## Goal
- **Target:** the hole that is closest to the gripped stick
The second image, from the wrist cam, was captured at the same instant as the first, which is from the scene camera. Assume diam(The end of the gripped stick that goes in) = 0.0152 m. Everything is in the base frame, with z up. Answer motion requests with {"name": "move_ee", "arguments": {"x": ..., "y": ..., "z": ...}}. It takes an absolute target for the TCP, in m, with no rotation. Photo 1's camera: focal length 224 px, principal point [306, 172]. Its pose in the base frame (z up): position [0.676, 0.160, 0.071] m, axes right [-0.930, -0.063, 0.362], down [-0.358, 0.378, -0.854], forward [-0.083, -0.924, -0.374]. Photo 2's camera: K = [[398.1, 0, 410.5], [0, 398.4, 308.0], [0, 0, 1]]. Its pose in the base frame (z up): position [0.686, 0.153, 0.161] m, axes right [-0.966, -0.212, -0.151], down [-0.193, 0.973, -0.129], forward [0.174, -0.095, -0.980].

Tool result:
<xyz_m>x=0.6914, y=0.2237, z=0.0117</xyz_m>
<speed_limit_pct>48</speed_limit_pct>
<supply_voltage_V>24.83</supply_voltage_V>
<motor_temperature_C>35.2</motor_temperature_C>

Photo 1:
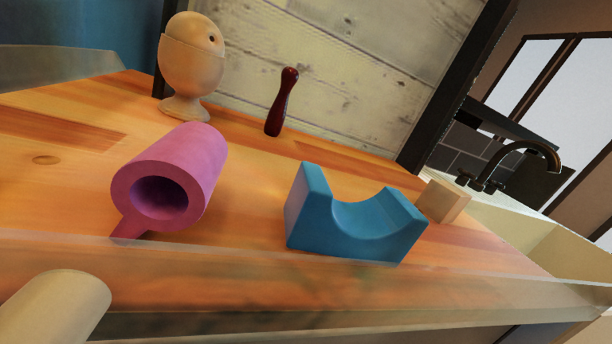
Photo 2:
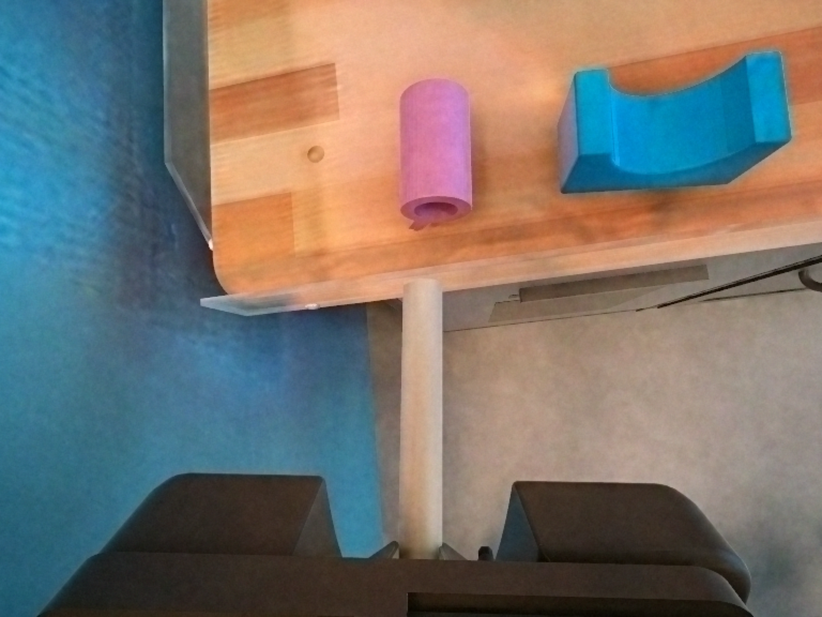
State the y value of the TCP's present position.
0.2237
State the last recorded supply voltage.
24.83 V
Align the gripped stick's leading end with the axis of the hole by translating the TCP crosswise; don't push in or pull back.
{"name": "move_ee", "arguments": {"x": 0.6852, "y": 0.2223, "z": 0.0221}}
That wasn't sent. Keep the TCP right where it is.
{"name": "move_ee", "arguments": {"x": 0.6914, "y": 0.2237, "z": 0.0117}}
